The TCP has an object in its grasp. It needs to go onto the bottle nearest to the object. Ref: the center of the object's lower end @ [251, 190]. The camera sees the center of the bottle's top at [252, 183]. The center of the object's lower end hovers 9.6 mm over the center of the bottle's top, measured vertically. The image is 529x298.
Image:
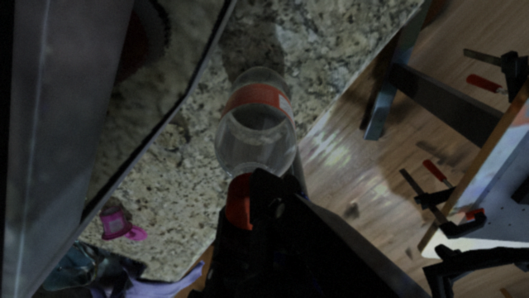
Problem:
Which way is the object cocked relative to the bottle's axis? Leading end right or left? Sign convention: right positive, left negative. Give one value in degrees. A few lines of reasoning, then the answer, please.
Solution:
Leading end at [251, 190]
10 mm back along its center line: [251, 202]
If it were straight, that would be at [250, 201]
The difference has a component of 0.6 px right
At about 1.66 px/mm, that's 0.6 / 1.66 = 0.4 mm
Its rear end leans asin(0.4 / 10) = 2° that way, so its leading end points left
Final answer: -2
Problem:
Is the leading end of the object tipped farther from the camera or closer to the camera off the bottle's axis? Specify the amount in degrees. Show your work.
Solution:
If it were straight, the object would be seen about 42° from end-on
It's seen about 43° from end-on
Its rear end leans 43 - 42 = 1° farther from the camera, so its leading end points closer to the camera
Final answer: closer, 1°
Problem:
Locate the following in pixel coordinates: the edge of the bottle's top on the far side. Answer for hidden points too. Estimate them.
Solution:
[250, 201]
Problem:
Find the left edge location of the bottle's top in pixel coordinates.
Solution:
[227, 181]
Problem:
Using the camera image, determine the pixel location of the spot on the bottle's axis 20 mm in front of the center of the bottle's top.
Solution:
[249, 204]
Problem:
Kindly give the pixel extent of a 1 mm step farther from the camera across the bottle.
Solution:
1.1
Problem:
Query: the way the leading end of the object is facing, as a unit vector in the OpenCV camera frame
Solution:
[-0.01, -0.55, 0.84]
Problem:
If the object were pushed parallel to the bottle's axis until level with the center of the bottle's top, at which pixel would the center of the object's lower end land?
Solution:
[252, 181]
